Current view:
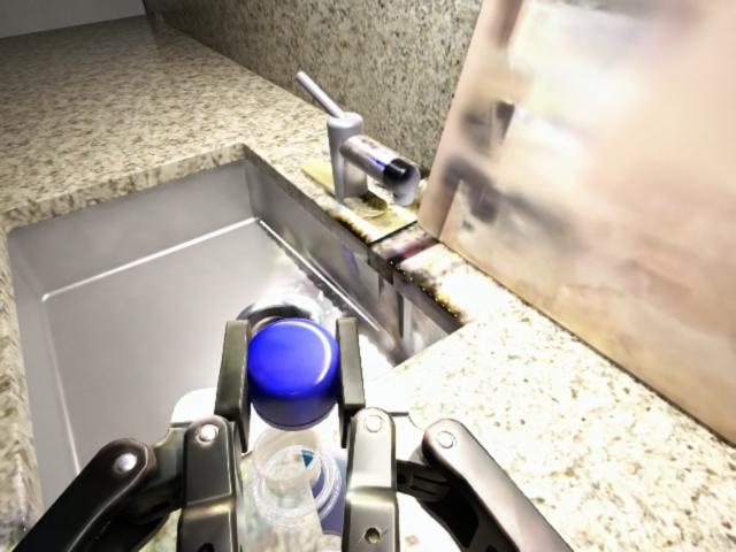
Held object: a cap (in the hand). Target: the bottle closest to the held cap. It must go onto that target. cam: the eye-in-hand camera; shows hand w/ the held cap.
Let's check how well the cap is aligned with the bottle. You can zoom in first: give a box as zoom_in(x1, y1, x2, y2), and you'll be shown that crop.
zoom_in(210, 280, 420, 490)
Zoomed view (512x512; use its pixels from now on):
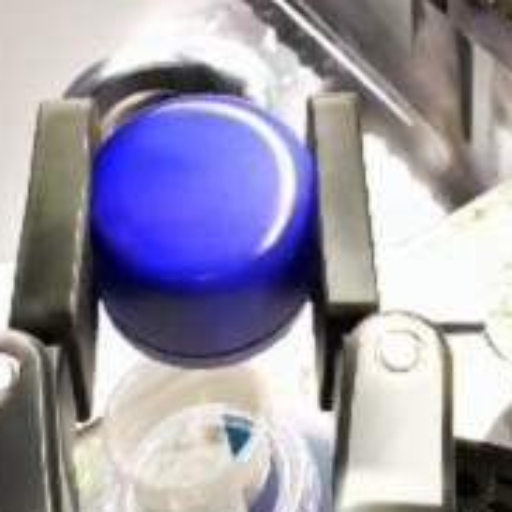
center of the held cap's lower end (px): [209, 267]
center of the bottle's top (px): [185, 413]
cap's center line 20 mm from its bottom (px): [201, 191]
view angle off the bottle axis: 32 degrees
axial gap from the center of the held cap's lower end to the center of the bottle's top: 24.3 mm
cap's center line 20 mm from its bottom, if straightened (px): [186, 173]
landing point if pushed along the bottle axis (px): [232, 362]
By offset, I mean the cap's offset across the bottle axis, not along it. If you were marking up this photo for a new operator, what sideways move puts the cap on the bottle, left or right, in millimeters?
Left, 8.6 mm
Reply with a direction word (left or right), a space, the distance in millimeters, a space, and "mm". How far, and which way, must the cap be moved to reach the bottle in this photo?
left 8.6 mm
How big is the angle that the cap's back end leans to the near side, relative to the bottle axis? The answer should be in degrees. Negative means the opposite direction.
+10
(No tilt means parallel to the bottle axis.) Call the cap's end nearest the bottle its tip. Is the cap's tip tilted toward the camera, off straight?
No.
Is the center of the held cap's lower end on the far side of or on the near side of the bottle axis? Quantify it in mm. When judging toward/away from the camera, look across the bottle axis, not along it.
far side, 5.8 mm
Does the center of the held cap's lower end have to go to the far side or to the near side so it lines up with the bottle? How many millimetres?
near side, 5.8 mm
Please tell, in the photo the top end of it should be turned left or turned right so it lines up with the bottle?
left
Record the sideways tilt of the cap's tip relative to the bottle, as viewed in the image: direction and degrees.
Left, 3°
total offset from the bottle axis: 10.4 mm
